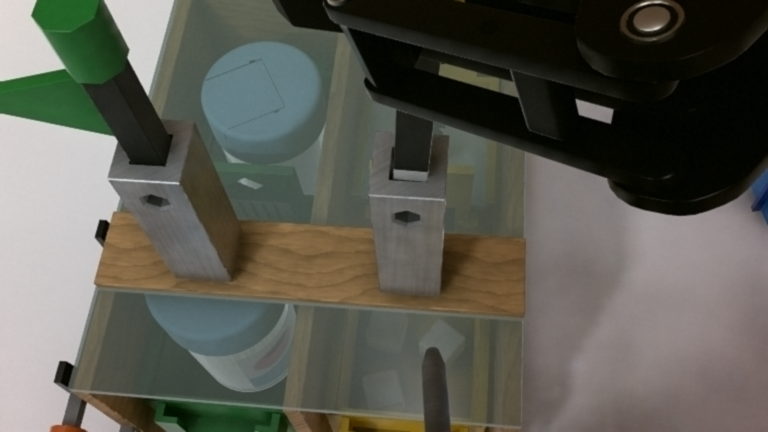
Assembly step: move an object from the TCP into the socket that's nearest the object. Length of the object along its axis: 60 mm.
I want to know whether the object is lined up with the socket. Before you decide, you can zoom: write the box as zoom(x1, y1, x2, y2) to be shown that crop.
zoom(270, 112, 590, 432)
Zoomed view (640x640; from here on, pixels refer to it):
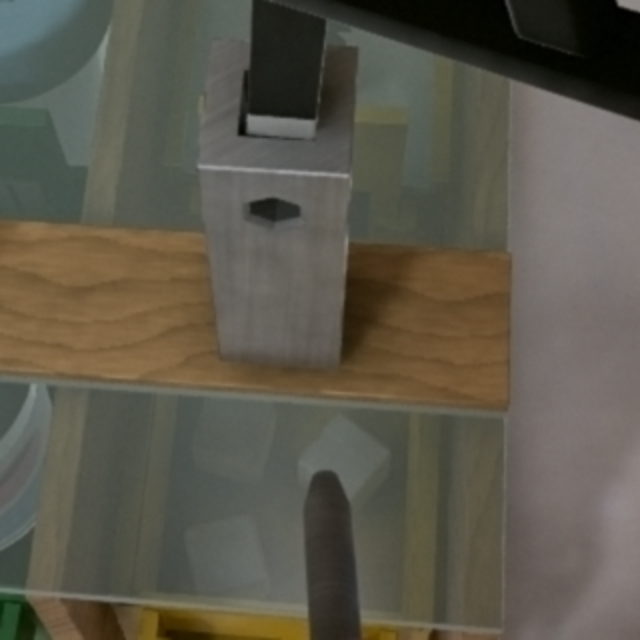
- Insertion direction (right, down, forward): [0.09, -0.89, 0.45]
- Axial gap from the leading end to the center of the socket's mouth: 0.037 m

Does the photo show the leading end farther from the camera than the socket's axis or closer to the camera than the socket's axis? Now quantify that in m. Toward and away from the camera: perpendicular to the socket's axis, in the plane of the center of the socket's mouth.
Closer, 0.003 m

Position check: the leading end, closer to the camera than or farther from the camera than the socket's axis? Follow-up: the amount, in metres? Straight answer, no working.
Closer, 0.003 m

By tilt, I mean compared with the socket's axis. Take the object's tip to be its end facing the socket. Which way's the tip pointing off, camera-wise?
Away from the camera.

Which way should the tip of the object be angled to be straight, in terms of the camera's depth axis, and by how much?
Toward the camera, 18°

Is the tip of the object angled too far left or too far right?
Too far left

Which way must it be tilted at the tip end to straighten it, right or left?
right
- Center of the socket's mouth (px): (274, 213)
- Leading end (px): (324, 476)

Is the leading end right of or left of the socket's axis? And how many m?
Right, 0.009 m

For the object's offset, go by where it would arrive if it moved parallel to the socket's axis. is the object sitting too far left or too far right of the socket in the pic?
too far right
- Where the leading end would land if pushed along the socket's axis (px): (342, 208)
